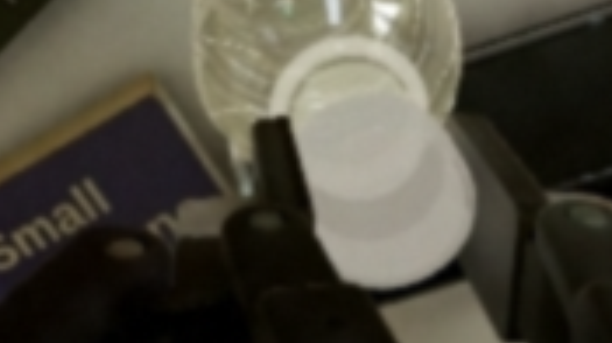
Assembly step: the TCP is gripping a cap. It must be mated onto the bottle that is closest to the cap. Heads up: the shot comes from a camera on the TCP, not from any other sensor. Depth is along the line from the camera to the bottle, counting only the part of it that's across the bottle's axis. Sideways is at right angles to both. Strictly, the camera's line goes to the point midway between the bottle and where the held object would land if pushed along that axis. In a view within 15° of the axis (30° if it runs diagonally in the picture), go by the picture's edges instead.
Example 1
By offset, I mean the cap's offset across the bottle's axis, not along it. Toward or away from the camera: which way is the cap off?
Toward the camera
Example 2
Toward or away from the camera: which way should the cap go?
Away from the camera
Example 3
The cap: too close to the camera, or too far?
Too close
